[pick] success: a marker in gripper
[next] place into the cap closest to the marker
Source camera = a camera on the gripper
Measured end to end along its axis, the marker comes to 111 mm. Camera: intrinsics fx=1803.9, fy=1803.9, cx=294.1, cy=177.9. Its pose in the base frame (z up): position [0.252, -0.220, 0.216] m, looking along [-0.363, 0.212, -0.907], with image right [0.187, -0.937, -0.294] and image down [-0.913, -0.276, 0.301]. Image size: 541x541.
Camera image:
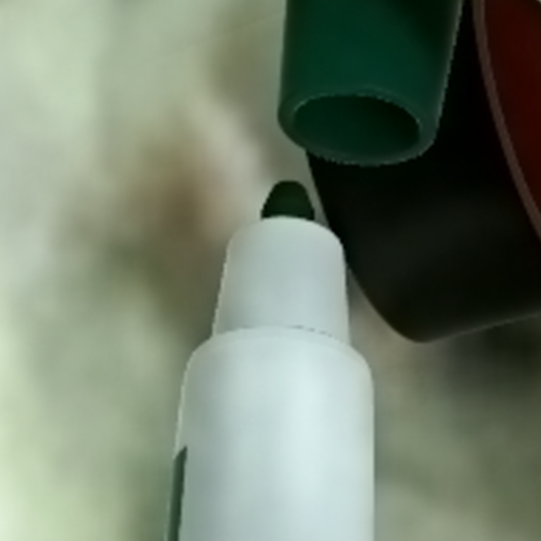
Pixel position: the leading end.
[289, 188]
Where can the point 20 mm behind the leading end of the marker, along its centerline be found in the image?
[279, 363]
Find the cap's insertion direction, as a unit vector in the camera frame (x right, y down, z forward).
[0.16, -0.87, 0.47]
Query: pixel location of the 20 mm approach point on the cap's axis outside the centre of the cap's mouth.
[326, 304]
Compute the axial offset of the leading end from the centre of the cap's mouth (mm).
9.8 mm
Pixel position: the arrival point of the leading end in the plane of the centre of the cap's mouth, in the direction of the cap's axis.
[305, 103]
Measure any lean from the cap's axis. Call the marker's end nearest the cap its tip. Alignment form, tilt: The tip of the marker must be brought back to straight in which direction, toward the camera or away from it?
The tip must be brought back 9° toward the camera.
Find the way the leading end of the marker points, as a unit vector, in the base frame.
[0.53, 0.31, -0.79]
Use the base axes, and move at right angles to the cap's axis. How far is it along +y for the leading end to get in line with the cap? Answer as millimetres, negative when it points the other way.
-5.0
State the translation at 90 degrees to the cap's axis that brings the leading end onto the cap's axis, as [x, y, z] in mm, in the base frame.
[-2.3, -5.0, -3.3]
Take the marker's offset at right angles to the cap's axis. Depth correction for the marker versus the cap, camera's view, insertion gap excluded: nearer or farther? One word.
farther
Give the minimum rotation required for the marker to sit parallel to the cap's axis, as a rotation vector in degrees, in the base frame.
[-4, -8, -6]
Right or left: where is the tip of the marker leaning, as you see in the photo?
left
